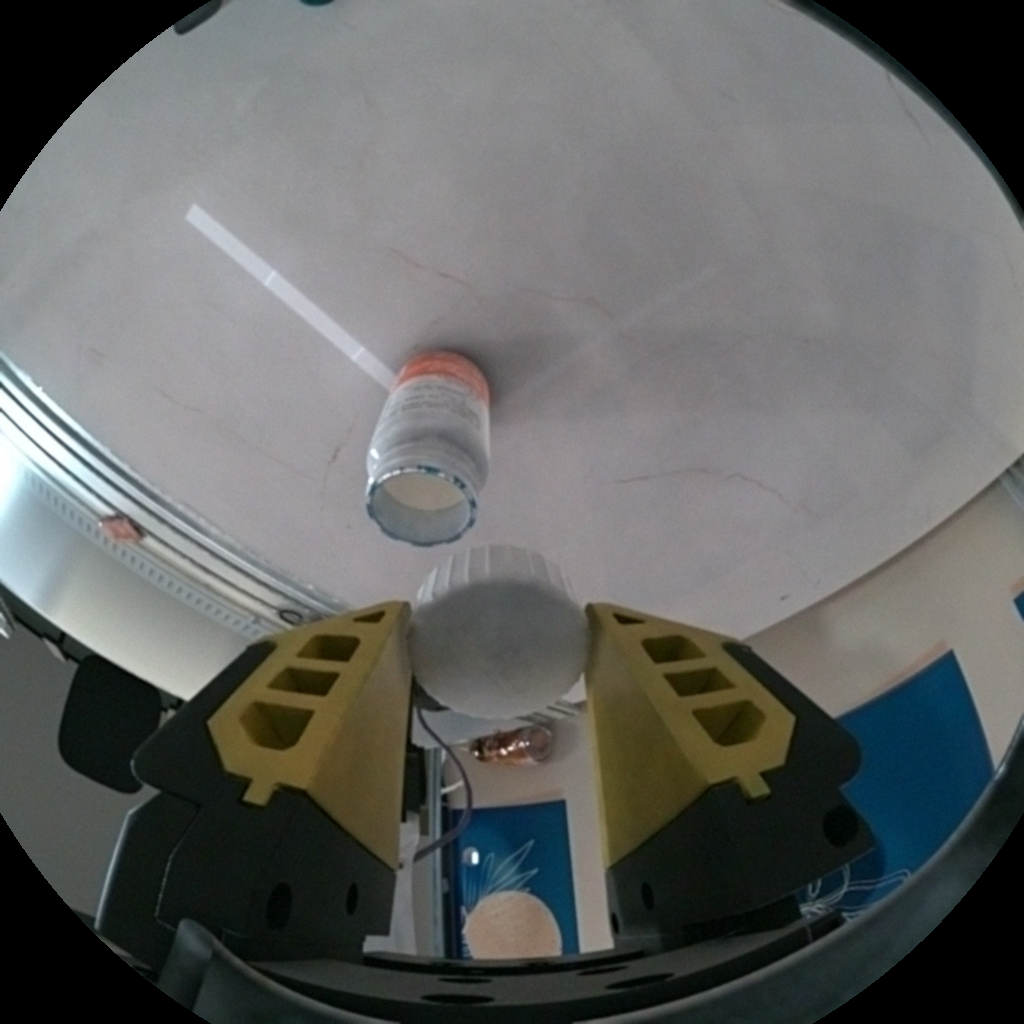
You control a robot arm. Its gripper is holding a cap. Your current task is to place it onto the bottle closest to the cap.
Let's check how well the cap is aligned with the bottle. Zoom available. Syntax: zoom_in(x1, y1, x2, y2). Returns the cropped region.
zoom_in(280, 310, 730, 760)
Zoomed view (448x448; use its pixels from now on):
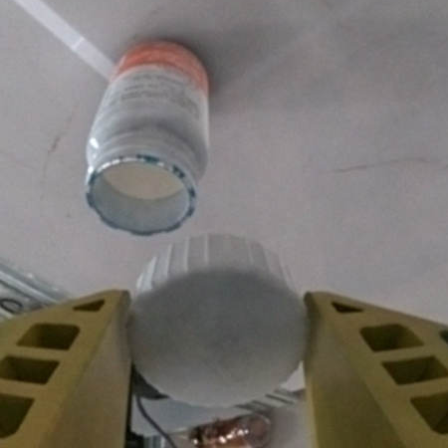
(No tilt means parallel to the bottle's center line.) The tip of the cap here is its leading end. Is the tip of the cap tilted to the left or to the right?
The tip is tilted to the right.
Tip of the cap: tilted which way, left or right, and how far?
2.9° to the right
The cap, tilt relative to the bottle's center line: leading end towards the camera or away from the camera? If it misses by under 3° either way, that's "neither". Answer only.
Away
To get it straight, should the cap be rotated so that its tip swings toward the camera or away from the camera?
Toward the camera
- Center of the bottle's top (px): (140, 200)
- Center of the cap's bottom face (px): (216, 309)
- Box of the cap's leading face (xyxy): [133, 232, 298, 370]
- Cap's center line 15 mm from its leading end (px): (218, 345)
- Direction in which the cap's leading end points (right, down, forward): [-0.06, -0.31, 0.95]
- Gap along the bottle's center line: 38.8 mm
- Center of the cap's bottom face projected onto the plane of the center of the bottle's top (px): (213, 199)
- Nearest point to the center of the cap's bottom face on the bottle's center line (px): (125, 309)
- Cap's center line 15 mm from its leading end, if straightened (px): (218, 363)
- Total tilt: 27.2°
